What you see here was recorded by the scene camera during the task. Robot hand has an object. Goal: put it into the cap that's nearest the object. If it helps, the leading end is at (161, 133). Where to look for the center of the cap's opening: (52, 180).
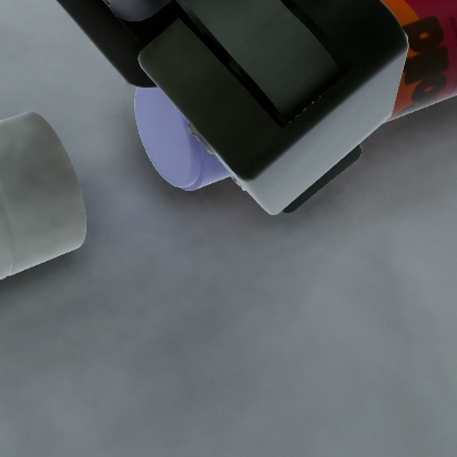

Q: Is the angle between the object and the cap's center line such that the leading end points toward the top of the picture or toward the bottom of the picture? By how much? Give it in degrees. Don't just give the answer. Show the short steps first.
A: Leading end at (161, 133)
50 mm back along its center line: (352, 65)
If it were straight, that would be at (350, 65)
The difference has a component of 1.1 px toward the bottom of the picture
At about 4.44 px/mm, that's 1.1 / 4.44 = 0.2 mm
Its rear end leans asin(0.2 / 50) = 0° that way
=> 0°
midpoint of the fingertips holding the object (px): (273, 125)
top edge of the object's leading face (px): (141, 77)
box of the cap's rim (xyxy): [21, 116, 84, 242]
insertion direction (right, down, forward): [-0.85, 0.33, -0.41]
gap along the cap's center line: 25.6 mm
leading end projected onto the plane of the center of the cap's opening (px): (51, 173)
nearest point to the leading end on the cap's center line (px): (161, 140)
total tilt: 1°
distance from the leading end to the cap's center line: 1.9 mm
